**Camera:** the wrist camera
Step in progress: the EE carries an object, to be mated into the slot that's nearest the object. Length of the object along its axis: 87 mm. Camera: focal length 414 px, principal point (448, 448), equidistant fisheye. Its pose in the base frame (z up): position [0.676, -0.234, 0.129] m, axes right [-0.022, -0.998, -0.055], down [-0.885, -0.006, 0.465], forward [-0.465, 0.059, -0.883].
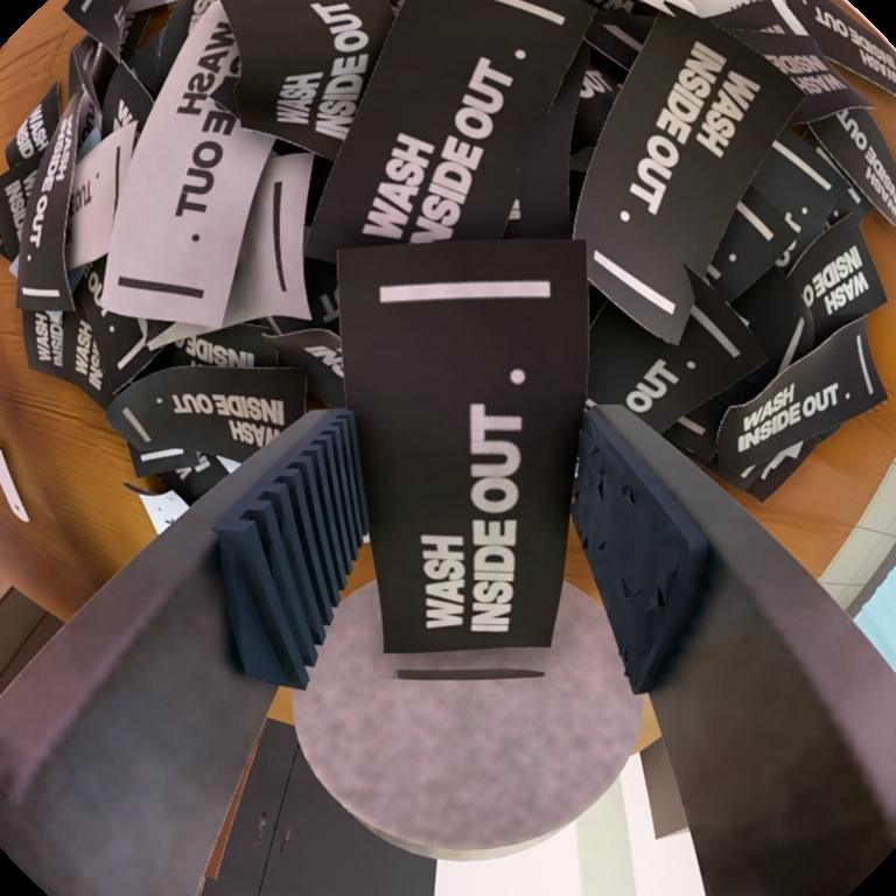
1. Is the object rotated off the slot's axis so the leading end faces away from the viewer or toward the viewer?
Toward
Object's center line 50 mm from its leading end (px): (464, 458)

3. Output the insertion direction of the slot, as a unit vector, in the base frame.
[-1.00, 0.00, 0.00]
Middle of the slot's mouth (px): (468, 674)

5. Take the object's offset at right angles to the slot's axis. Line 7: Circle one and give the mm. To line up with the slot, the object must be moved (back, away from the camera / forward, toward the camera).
Back, away from the camera, 2 mm

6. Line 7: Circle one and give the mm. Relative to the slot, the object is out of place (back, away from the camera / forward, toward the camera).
Forward, toward the camera, 2 mm

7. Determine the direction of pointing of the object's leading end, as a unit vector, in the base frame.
[-0.99, -0.02, 0.11]
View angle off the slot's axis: 31 deg
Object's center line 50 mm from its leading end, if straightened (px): (469, 474)
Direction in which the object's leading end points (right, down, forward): [0.03, 0.93, 0.36]

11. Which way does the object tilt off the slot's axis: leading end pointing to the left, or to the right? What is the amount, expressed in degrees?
Right, 1 deg

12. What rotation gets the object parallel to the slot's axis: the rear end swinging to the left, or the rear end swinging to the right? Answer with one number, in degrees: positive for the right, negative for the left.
1
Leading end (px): (467, 652)
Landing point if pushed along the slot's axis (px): (466, 682)
